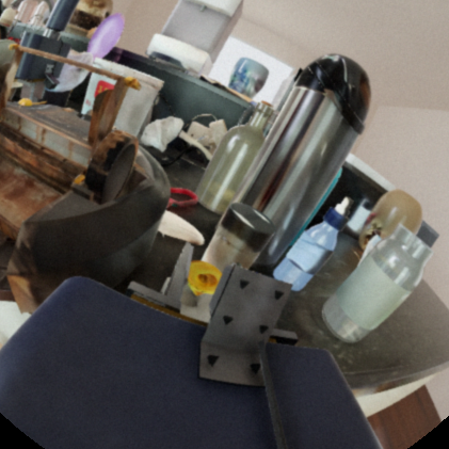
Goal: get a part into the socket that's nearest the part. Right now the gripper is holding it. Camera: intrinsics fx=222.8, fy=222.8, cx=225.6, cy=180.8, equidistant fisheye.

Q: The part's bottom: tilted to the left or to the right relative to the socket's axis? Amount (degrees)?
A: right, 1°
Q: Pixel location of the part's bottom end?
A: [197, 288]
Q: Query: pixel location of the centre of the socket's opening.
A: [188, 295]
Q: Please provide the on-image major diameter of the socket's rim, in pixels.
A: 28 px
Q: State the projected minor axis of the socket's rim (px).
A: 20 px
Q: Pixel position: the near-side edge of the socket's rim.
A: [182, 304]
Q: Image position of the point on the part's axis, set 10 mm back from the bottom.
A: [202, 281]
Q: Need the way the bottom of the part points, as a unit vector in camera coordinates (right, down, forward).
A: [-0.44, 0.85, 0.28]
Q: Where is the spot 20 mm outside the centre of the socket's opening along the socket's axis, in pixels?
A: [196, 283]
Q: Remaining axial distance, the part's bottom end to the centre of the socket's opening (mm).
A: 19 mm
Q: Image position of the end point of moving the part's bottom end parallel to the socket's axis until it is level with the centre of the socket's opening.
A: [190, 300]
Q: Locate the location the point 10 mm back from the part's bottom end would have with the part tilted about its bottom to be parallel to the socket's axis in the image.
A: [202, 281]
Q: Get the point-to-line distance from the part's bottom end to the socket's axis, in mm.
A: 5 mm
